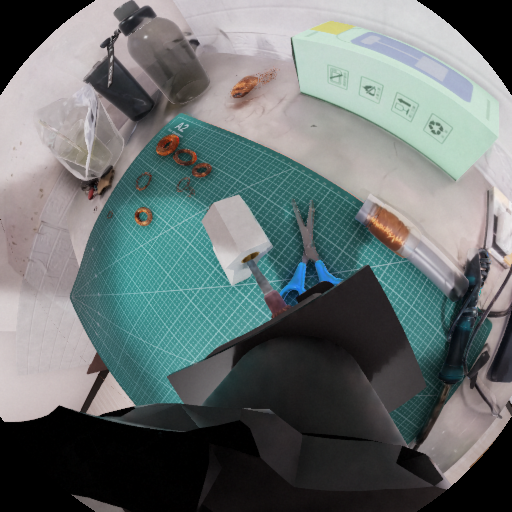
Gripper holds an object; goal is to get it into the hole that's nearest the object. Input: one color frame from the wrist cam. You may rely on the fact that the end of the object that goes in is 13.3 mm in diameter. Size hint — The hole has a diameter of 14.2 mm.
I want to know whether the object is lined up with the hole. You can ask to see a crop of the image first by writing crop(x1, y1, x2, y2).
crop(200, 220, 300, 320)
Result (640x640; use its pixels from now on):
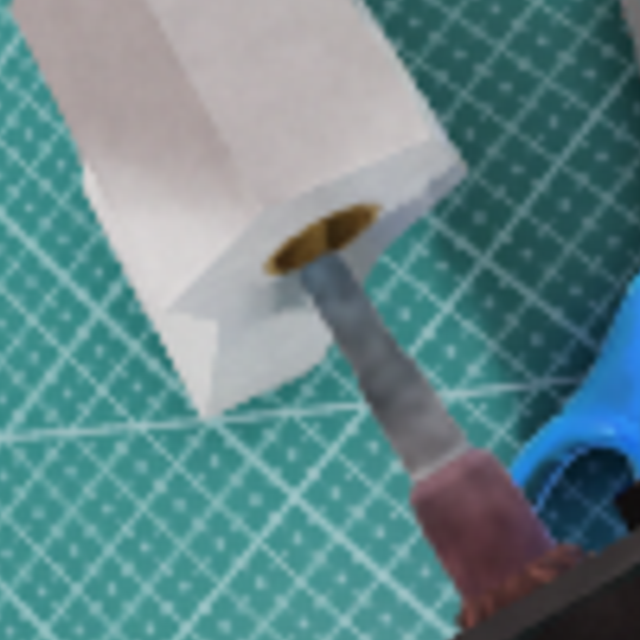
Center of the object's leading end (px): (316, 261)
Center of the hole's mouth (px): (322, 239)
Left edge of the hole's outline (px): (273, 267)
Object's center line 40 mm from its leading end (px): (485, 533)
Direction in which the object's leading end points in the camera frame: [-0.52, -0.84, 0.15]
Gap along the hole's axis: 2 mm
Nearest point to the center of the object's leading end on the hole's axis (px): (330, 252)
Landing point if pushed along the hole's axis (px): (309, 248)
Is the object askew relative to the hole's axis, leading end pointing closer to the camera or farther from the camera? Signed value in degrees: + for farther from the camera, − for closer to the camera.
-7
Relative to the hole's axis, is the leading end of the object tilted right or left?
Left
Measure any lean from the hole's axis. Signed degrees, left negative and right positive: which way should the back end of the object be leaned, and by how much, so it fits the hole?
-2°
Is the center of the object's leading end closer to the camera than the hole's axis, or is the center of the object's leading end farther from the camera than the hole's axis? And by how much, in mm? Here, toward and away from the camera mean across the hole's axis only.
Hard to tell from this view: probably between 7 mm closer and 5 mm farther. A closer look or another angle would help.
